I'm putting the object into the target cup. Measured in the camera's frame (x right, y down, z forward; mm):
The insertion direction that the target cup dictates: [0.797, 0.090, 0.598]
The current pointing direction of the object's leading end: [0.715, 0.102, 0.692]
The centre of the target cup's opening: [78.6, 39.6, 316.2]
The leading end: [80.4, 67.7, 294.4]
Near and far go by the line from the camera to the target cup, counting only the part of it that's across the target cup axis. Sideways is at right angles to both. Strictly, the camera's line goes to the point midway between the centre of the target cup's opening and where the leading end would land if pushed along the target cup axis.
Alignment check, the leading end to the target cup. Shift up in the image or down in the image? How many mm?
up, 32 mm
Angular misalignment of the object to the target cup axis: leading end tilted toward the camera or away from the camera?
away
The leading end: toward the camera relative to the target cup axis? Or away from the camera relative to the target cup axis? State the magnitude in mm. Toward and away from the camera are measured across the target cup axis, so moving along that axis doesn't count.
toward, 14 mm
